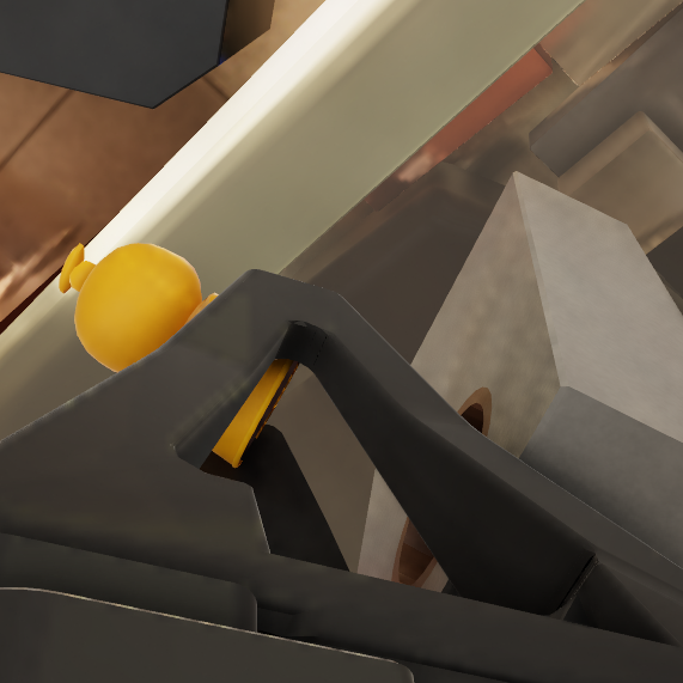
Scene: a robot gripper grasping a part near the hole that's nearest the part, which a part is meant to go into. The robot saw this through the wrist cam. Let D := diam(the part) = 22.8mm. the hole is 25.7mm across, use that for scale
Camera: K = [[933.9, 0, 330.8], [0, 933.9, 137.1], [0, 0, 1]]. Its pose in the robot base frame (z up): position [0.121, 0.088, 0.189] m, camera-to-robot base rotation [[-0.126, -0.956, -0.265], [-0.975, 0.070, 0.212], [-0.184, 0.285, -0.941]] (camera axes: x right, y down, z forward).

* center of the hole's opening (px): (440, 491)
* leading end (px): (279, 392)
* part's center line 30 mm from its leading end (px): (99, 285)
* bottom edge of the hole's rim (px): (400, 585)
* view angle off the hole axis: 78 deg
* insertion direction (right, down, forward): [0.90, 0.44, -0.04]
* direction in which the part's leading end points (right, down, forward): [0.87, 0.48, -0.13]
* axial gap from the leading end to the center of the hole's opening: 25.3 mm
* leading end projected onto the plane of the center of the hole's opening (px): (444, 475)
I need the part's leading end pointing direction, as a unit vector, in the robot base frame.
[-0.53, -0.84, 0.10]
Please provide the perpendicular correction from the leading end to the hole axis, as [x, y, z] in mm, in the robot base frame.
[-0.6, 0.4, 2.6]
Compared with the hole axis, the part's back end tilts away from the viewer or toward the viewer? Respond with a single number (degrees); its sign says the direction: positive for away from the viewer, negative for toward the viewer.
4
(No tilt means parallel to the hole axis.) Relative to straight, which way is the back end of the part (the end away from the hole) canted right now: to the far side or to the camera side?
Far side
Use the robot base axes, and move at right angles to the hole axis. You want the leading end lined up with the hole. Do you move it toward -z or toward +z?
+z
